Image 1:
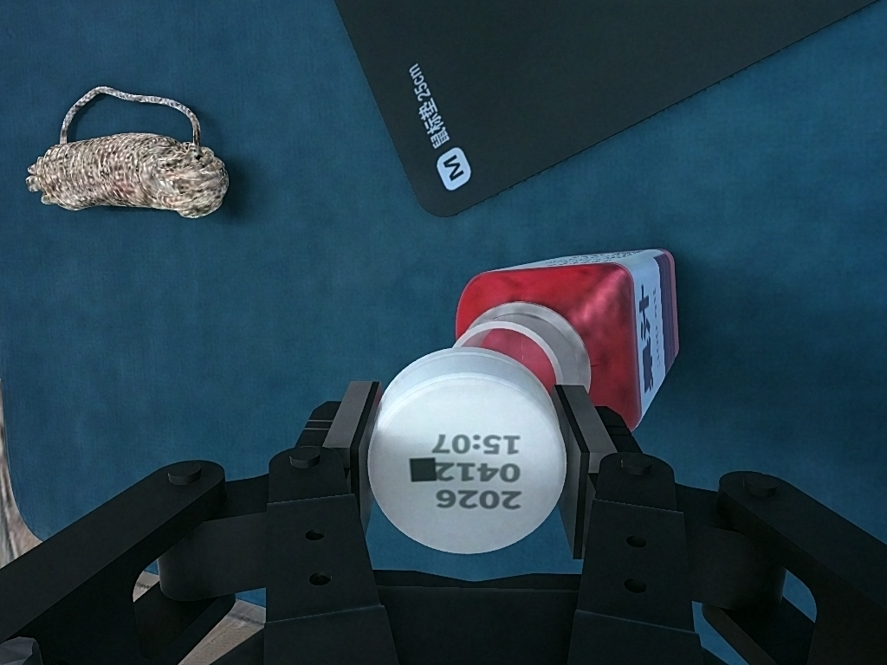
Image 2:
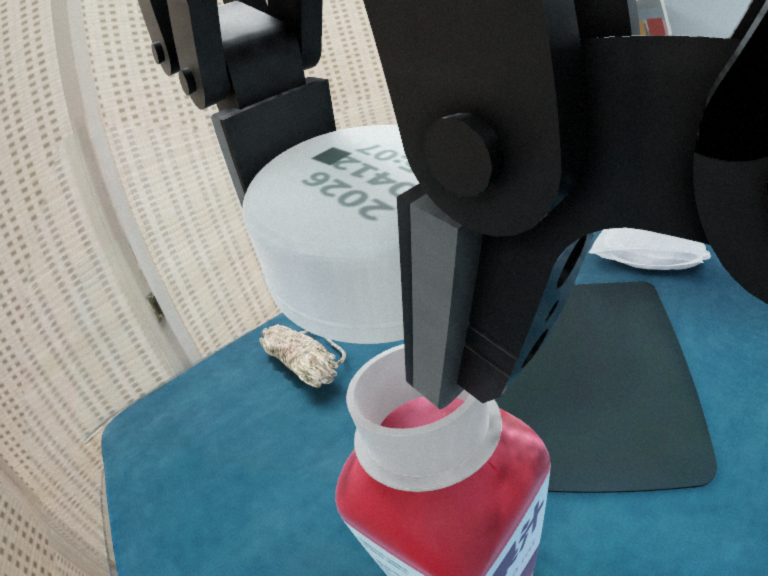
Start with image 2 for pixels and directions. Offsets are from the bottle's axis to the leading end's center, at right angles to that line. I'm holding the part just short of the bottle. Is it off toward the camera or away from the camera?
It's off toward the camera.
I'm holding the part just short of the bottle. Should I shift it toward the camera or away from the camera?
I should shift it away from the camera.
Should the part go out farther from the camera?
Yes
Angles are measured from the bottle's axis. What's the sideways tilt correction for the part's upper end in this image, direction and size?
Left, 7°
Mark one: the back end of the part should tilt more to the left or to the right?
left
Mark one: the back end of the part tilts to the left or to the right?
right
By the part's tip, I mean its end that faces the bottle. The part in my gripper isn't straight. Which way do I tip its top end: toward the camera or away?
Away from the camera.
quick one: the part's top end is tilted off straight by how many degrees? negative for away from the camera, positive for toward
+23°
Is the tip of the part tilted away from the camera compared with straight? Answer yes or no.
yes
